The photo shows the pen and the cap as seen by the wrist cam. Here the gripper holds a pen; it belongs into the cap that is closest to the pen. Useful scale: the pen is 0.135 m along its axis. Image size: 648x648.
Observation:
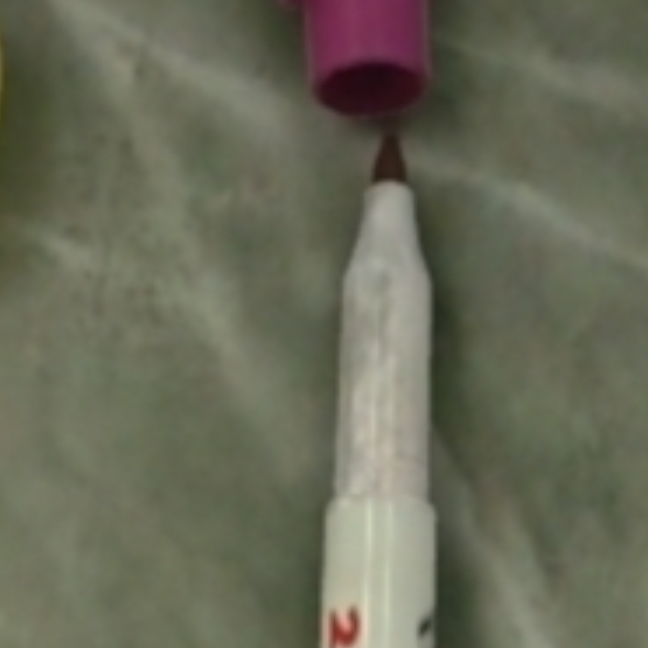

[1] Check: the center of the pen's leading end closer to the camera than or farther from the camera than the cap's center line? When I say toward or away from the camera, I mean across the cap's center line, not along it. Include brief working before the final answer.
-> Leading end at (390, 135), cap at (370, 89)
Gap along the axis ≈ 3.4 mm
Pushed straight in, it lands at (388, 97)
Its miss has a component of 9.4 px farther from the camera
Scale that way ≈ 5.48 px/mm
Offset = 9.4 / 5.48 = 1.7 mm
=> Farther
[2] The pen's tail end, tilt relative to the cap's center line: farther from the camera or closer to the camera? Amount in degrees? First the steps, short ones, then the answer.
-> If it were straight, the pen would be seen about 66° from end-on
It's seen about 59° from end-on
Its tail end leans 66 - 59 = 7° closer to the camera, so its leading end points farther from the camera
=> Closer, 7°
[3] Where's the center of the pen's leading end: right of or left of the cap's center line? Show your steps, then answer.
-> Leading end at (390, 135), cap at (370, 89)
Gap along the axis ≈ 3.4 mm
Pushed straight in, it lands at (388, 97)
Its miss has a component of 17.6 px right
Scale that way ≈ 10.93 px/mm
Offset = 17.6 / 10.93 = 1.6 mm
=> Right
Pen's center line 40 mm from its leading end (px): (379, 564)
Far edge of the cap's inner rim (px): (372, 114)
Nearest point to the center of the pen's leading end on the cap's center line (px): (372, 128)
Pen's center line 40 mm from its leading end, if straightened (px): (418, 577)
